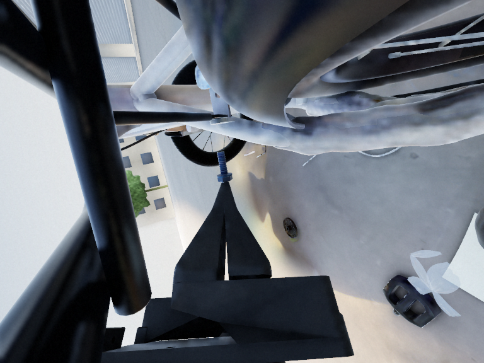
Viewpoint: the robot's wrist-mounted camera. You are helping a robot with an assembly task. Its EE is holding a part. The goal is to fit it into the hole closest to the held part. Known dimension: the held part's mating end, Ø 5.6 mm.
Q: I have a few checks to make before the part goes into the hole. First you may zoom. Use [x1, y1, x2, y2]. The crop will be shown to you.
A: [170, 100, 270, 200]
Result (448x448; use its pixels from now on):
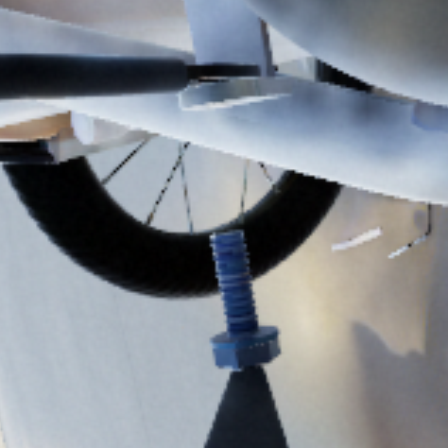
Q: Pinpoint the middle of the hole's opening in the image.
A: (219, 103)
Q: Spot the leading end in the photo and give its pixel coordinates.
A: (226, 233)
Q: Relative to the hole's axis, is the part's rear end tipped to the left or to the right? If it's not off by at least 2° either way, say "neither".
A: neither
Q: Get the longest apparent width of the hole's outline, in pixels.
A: 46
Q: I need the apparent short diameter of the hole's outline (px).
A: 3
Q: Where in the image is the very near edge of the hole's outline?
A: (219, 102)
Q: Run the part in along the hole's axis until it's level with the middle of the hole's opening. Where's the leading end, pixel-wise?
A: (204, 106)
